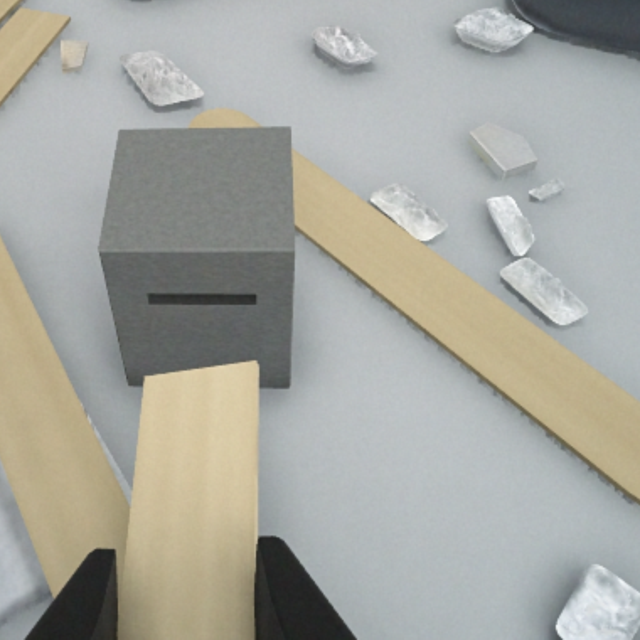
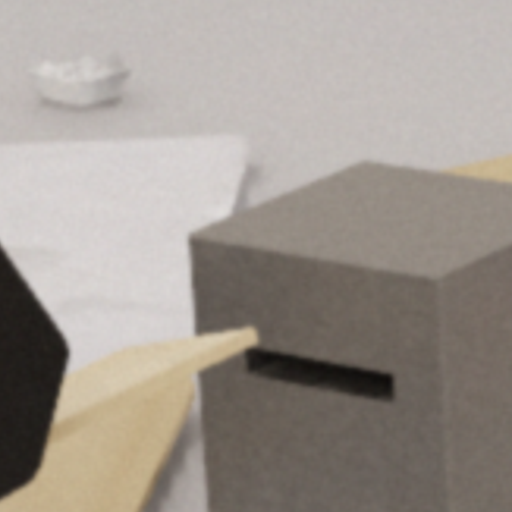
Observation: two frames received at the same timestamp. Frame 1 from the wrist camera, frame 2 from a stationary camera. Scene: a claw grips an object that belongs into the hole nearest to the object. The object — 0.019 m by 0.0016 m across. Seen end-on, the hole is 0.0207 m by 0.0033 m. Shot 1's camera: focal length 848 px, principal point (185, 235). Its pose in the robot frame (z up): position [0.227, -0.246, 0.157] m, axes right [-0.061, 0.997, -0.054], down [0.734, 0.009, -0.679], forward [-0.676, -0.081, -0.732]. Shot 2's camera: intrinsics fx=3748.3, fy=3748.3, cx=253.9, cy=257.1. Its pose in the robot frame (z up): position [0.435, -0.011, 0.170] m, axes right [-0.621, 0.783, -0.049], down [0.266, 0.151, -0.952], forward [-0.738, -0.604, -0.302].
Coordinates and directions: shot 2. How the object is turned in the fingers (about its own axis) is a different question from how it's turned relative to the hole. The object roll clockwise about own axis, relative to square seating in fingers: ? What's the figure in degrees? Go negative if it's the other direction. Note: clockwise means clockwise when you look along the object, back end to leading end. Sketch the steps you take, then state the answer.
Across its leading end, its midline runs from (188, 337) to (192, 352)
Square in the fingers, that would run from (190, 337) to (190, 351)
So it's rolled about 20° anticlockwise
So: -20
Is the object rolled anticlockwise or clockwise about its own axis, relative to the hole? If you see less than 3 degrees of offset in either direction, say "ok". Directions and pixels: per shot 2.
anticlockwise
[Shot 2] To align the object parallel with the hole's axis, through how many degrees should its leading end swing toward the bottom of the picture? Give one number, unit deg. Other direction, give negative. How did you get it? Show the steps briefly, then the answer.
Leading end at (190, 344)
20 mm back along its center line: (65, 404)
If it were straight, that would be at (65, 400)
The difference has a component of 4.0 px toward the bottom of the picture
At about 9.85 px/mm, that's 4.0 / 9.85 = 0.4 mm
Its back end leans asin(0.4 / 20) = 1° that way, so its leading end points toward the top of the picture
So: 1
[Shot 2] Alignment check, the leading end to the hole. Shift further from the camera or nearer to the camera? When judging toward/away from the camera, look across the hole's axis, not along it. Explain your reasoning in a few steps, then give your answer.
Shot 2: leading end at (190, 344), hole at (319, 374)
Shot 1: leading end at (200, 371), hole at (201, 299)
Let g be the gap along the axis, d the offset away from shot 2's camera, and s the offset downward in shot 2
s ≈ -8.7 mm
In shot 2 it looks 10.9 mm out along the axis: 0.67 g + 0.74 d + 0.01 s = 10.9
In shot 1 it looks 0.5 mm across the axis (right is positive): -0.84 d + 0.55 s = 0.5
Solving: g = 23.3 mm, d = -6.3 mm
So: further
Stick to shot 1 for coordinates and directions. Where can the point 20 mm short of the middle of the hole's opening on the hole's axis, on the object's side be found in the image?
(196, 389)
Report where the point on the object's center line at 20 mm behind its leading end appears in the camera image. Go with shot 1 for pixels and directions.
(194, 488)
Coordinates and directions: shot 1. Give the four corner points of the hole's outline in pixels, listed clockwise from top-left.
(146, 293), (256, 293), (256, 304), (148, 304)
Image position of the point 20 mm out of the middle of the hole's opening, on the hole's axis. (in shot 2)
(205, 428)
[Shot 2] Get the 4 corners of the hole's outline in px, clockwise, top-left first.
(245, 346), (393, 374), (394, 403), (247, 374)
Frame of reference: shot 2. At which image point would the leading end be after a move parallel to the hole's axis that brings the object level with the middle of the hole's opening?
(324, 284)
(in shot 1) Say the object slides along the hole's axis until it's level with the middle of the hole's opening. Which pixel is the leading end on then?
(207, 262)
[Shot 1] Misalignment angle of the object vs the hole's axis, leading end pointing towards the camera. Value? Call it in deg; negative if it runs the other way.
1
